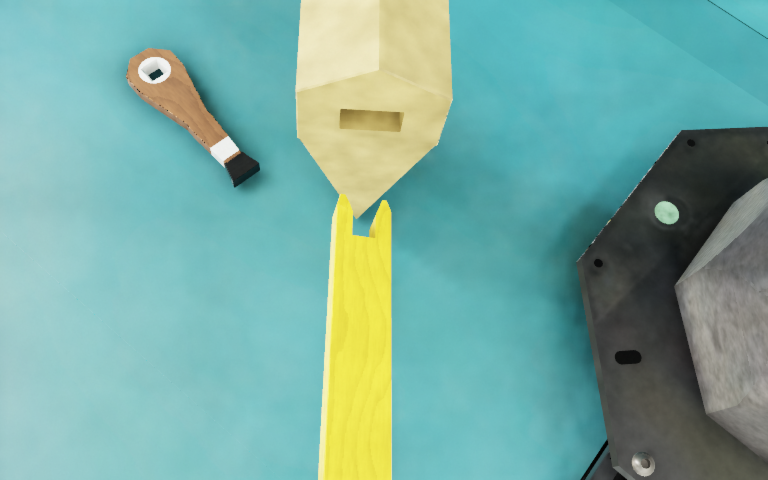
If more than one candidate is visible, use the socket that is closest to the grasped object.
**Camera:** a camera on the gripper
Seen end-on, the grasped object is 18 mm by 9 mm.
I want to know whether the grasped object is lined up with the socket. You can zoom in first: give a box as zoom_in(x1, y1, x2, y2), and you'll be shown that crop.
zoom_in(140, 70, 520, 450)
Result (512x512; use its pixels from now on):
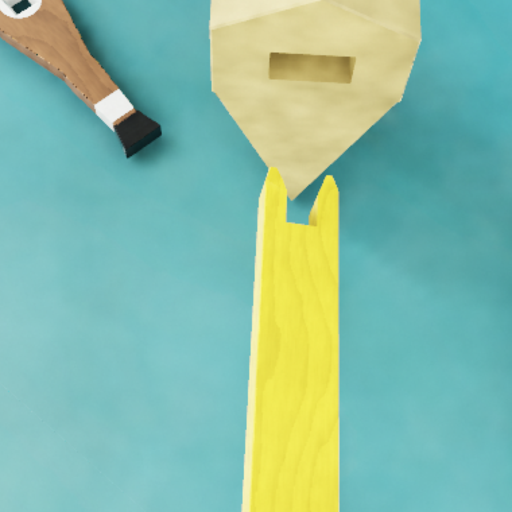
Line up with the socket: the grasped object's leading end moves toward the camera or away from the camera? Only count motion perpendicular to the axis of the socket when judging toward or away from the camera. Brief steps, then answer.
Leading end at (298, 178), socket at (311, 68)
Gap along the axis ≈ 30.3 mm
Pushed straight in, it lands at (300, 72)
Its miss has a component of 4.6 px away from the camera
Scale that way ≈ 2.08 px/mm
Offset = 4.6 / 2.08 = 2.2 mm
Answer: toward
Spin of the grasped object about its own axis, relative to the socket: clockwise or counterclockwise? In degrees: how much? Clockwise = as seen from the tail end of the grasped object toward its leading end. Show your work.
Across its leading end, its midline runs from (266, 173) to (330, 183)
Matched to the socket, that would run from (265, 176) to (331, 180)
So it's rolled about 8° clockwise
Answer: clockwise, 8°
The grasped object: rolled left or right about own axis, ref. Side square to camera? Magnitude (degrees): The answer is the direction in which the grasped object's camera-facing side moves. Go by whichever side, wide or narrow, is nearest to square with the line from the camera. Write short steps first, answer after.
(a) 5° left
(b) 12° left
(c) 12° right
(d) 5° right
Across its leading end, its midline runs from (266, 173) to (330, 183)
Square to the camera, that would run from (265, 177) to (331, 179)
So it's rolled about 12° right
Answer: c
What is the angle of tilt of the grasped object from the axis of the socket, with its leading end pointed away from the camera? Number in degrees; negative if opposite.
11
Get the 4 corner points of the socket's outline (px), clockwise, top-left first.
(270, 52), (356, 57), (350, 83), (268, 79)
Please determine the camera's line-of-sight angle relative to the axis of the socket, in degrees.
58°
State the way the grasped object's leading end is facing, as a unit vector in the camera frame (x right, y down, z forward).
[0.00, -0.84, 0.55]
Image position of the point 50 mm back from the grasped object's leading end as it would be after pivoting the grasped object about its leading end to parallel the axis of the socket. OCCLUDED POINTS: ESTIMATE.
(295, 377)
